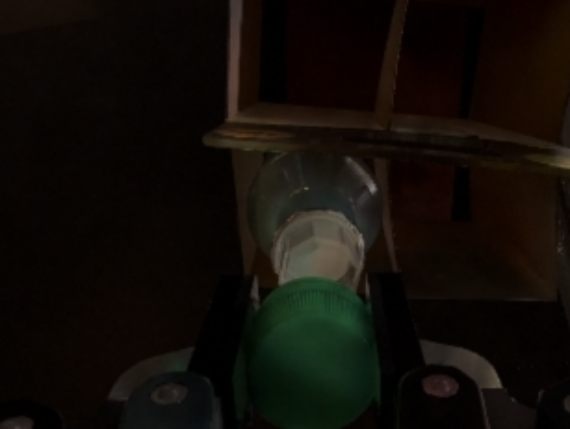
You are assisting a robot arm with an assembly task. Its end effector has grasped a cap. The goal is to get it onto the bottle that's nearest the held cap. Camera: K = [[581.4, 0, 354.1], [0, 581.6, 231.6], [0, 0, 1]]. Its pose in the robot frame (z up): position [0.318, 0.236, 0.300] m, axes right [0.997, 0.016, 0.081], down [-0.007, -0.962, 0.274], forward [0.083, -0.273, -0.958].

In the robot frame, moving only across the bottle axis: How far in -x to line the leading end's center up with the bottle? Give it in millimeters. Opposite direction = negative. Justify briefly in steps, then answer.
Move right ≈ 2.3 mm, along [1.00, 0.04, 0.00]
Move away from the camera ≈ -3.9 mm, along [0.04, -1.00, 0.00]
x: 2.3 × 1.0 + -3.9 × 0.04 = 2.1 mm
So: -2.1
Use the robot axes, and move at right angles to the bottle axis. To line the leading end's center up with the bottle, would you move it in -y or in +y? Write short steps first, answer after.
Move right ≈ 2.3 mm, along [1.00, 0.04, 0.00]
Move away from the camera ≈ -3.9 mm, along [0.04, -1.00, 0.00]
y: 2.3 × 0.04 + -3.9 × -1.0 = 4.0 mm
So: +y
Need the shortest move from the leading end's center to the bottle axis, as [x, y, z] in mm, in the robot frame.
[2.1, 4.0, 0.0]
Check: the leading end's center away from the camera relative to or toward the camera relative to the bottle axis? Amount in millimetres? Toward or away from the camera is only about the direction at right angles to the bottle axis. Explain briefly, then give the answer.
Leading end at (312, 331), bottle at (320, 276)
Gap along the axis ≈ 22.5 mm
Pushed straight on, it lands at (311, 291)
Its miss has a component of 14.9 px away from the camera
Scale that way ≈ 3.79 px/mm
Offset = 14.9 / 3.79 = 3.9 mm
So: away, 3.9 mm
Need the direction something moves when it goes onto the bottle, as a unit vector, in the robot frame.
[0.00, 0.00, -1.00]
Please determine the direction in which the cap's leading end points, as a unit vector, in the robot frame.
[0.02, 0.00, -1.00]
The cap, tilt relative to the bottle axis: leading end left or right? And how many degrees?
right, 1°
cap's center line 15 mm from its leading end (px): (311, 366)
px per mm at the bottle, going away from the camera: 3.8
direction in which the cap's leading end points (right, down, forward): [-0.06, -0.28, 0.96]
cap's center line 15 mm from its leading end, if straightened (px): (313, 366)
